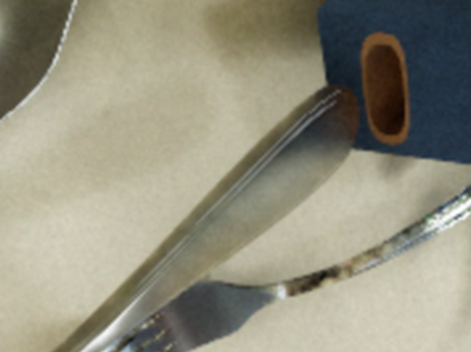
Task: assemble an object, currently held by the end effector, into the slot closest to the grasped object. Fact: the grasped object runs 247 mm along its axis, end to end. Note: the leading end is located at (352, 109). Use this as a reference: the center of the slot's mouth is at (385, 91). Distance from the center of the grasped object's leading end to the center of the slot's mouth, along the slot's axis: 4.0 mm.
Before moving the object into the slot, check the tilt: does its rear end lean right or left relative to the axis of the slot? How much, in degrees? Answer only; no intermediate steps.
left, 7°
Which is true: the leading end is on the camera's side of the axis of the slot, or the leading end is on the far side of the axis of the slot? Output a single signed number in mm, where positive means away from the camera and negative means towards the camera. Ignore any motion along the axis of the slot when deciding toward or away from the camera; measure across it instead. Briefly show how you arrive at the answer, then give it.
Leading end at (352, 109), slot at (385, 91)
Gap along the axis ≈ 4.0 mm
Pushed straight in, it lands at (362, 97)
Its miss has a component of 17.0 px away from the camera
Scale that way ≈ 3.56 px/mm
Offset = 17.0 / 3.56 = 4.8 mm
Answer: 4.8
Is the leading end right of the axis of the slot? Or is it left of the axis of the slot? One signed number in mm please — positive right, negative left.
-3.0
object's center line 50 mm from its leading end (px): (200, 245)
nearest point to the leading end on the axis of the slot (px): (375, 103)
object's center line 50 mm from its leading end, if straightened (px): (220, 263)
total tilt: 7°
